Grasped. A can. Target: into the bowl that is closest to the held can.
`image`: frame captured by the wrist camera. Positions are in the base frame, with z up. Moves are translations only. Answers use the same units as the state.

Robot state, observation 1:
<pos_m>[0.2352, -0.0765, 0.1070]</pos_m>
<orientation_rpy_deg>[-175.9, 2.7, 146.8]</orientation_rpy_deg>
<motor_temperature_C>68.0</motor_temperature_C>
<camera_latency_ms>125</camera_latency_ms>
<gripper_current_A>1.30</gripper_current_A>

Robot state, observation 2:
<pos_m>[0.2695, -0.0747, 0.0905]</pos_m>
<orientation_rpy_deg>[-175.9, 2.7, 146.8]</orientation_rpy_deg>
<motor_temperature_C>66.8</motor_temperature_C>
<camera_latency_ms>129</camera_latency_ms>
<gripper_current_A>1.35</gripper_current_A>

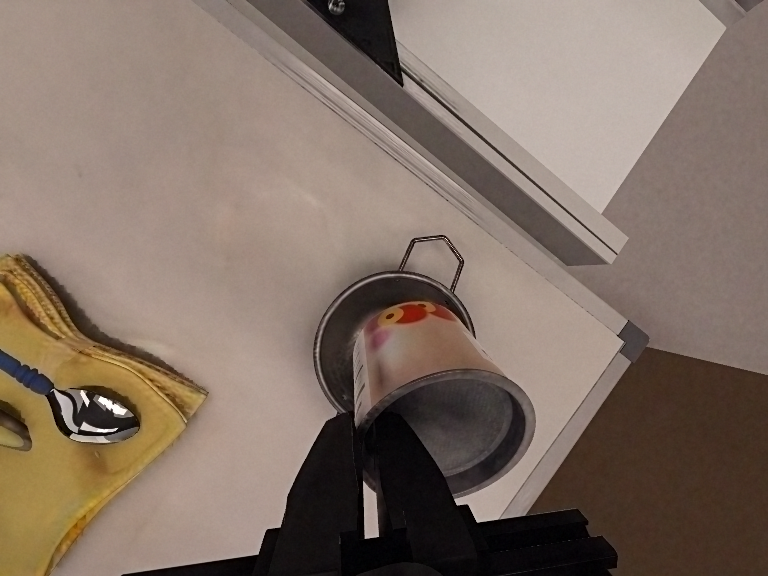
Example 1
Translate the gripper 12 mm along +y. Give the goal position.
[0.2695, -0.0627, 0.0905]
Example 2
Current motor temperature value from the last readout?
66.8 C
